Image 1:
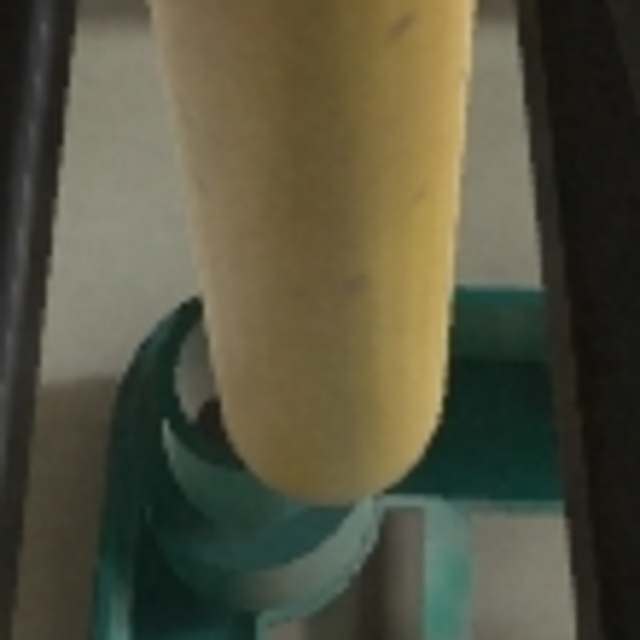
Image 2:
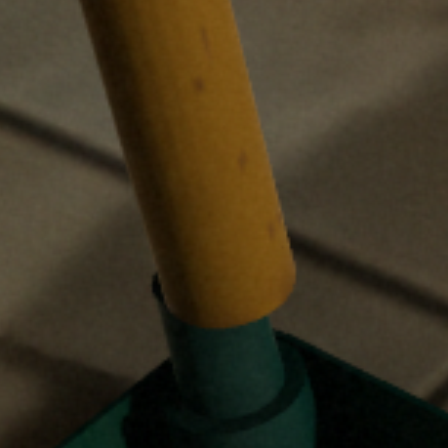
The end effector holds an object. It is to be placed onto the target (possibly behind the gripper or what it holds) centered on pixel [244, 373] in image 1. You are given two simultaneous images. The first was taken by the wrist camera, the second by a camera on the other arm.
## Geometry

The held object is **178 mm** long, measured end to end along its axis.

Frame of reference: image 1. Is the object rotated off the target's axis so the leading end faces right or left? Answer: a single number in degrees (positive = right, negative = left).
0

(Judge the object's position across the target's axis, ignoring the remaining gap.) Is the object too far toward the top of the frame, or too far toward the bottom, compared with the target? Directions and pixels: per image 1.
Too far toward the bottom

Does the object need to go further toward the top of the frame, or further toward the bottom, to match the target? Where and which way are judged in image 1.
Further toward the top

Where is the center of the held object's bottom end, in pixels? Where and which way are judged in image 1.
[331, 380]

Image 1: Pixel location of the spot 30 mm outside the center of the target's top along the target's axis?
[228, 275]

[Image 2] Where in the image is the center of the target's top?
[202, 276]

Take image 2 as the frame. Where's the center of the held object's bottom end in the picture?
[230, 285]

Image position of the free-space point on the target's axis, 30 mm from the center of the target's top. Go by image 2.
[158, 118]

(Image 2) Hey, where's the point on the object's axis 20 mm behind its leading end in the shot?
[202, 179]

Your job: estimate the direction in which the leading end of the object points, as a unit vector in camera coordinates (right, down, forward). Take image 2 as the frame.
[0.07, 0.76, 0.65]

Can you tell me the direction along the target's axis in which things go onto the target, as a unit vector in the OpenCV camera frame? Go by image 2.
[0.08, 0.76, 0.65]

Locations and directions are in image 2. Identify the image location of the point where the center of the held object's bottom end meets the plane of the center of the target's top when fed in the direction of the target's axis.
[234, 298]

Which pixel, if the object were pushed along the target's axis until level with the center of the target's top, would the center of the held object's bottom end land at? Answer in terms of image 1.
[331, 388]
